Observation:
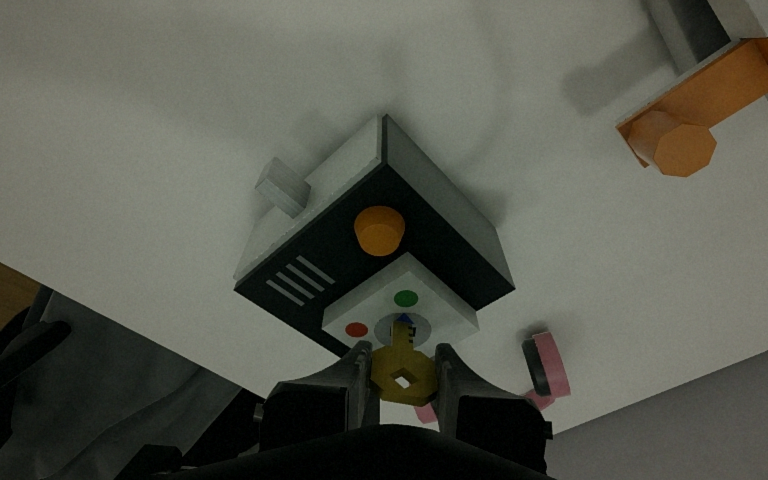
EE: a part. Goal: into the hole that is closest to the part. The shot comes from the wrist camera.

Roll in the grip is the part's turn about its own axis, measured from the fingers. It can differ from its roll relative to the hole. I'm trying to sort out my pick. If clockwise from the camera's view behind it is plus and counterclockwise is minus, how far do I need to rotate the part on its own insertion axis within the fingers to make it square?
-9°

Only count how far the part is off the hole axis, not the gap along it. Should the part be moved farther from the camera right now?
Yes

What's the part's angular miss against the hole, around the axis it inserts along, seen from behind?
9 degrees clockwise

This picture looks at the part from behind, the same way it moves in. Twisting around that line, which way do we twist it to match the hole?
Counterclockwise.

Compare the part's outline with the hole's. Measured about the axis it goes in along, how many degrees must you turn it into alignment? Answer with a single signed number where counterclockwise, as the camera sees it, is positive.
+9 degrees

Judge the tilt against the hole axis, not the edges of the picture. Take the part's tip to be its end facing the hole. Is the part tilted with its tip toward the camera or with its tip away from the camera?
It's tilted 16° with its tip away from the camera.
